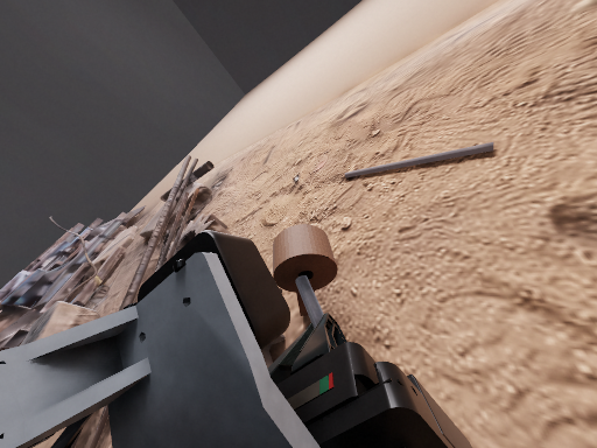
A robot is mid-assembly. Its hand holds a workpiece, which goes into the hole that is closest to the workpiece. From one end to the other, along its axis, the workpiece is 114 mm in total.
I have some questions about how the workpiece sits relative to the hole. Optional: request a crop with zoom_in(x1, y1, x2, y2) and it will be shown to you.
zoom_in(240, 220, 360, 340)
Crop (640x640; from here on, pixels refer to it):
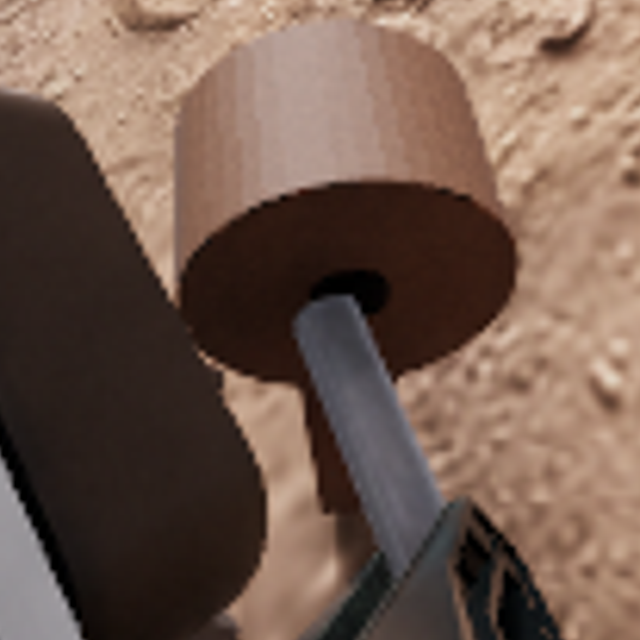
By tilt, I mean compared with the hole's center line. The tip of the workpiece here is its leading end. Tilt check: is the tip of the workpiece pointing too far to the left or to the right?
left
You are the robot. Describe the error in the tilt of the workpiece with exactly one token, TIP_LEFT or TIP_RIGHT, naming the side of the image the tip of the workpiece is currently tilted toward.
TIP_LEFT
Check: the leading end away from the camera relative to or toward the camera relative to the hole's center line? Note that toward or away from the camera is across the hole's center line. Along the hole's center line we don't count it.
toward
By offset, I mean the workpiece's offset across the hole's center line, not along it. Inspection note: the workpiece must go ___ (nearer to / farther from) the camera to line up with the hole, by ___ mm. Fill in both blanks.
Farther from, 4.3 mm
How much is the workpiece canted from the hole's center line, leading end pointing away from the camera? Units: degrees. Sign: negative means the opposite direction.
-3
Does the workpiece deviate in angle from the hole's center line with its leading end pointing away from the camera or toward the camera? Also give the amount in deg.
toward, 3°
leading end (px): x=325, y=317
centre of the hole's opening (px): x=349, y=296
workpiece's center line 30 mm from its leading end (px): x=392, y=476
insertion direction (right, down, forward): [-0.11, -0.65, 0.75]
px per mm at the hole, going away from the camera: 3.1
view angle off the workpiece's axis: 61°
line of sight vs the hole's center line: 56°
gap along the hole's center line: 6.3 mm
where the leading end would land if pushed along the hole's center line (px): x=320, y=286
